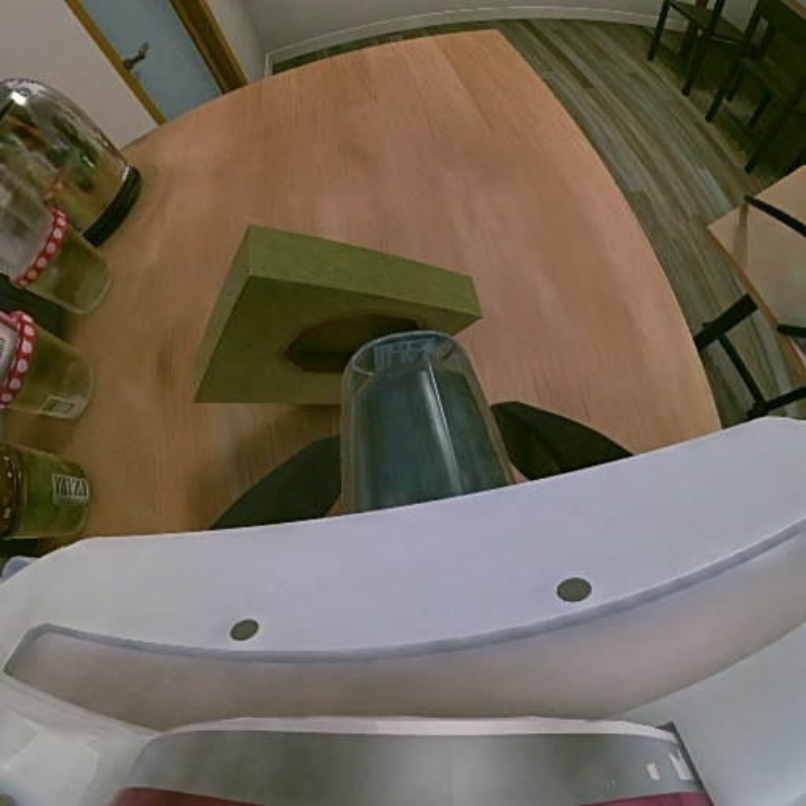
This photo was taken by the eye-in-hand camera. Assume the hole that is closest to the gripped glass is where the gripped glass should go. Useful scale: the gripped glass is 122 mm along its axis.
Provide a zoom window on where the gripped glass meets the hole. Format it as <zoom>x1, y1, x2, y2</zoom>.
<zoom>230, 200, 580, 550</zoom>
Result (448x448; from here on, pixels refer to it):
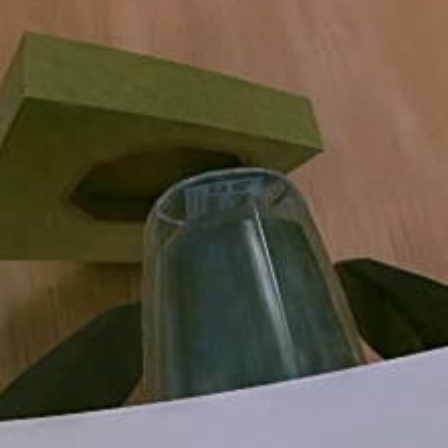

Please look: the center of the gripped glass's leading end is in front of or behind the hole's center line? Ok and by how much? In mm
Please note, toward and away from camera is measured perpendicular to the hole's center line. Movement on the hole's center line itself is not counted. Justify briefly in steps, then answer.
Leading end at x=221, y=197, hole at x=159, y=189
Gap along the axis ≈ 2.6 mm
Pushed straight in, it lands at x=219, y=190
Its miss has a component of 11.0 px away from the viewer
Scale that way ≈ 1.16 px/mm
Offset = 11.0 / 1.16 = 9.5 mm
Final answer: 9.5 mm behind

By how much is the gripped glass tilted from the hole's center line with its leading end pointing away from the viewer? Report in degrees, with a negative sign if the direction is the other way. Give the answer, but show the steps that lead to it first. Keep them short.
If it were straight, the gripped glass would be seen about 68° from end-on
It's seen about 69° from end-on
Its back end leans 69 - 68 = 1° away from the viewer, so its leading end points toward the viewer
Final answer: -1

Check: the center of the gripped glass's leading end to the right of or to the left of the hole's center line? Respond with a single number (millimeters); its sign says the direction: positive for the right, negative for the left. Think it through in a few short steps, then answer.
Leading end at x=221, y=197, hole at x=159, y=189
Gap along the axis ≈ 2.6 mm
Pushed straight in, it lands at x=219, y=190
Its miss has a component of 59.2 px to the right
Scale that way ≈ 2.97 px/mm
Offset = 59.2 / 2.97 = 19.9 mm
Final answer: +19.9
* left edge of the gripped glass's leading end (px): x=152, y=209
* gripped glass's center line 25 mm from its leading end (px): x=235, y=266
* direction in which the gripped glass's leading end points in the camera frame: [-0.19, -0.95, 0.25]
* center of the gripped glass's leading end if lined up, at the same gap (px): x=160, y=197
